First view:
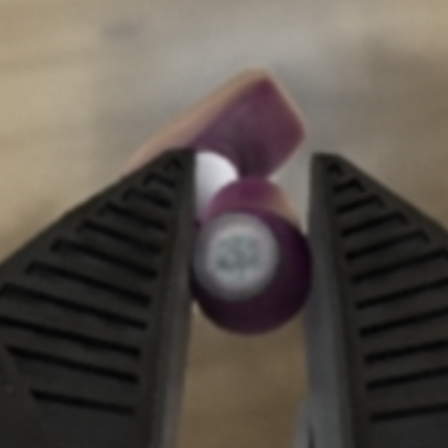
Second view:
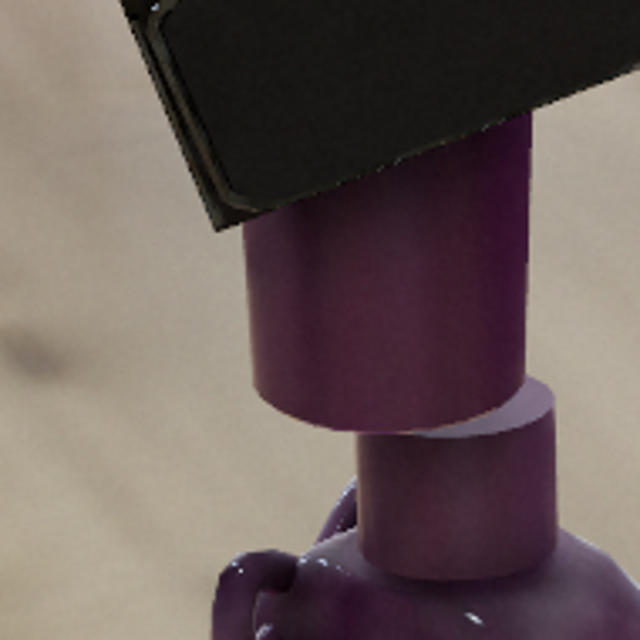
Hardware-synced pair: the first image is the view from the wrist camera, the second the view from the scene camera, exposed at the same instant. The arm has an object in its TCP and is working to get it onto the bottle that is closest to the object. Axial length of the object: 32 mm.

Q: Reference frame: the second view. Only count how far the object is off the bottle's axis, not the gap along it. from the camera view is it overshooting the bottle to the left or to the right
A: to the left
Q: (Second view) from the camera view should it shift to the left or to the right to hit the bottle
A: to the right
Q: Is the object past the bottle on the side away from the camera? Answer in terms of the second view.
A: No
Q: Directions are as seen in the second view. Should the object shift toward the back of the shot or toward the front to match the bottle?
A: Toward the back
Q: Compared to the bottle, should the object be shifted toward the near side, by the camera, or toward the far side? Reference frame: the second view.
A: Toward the far side, 8 mm.
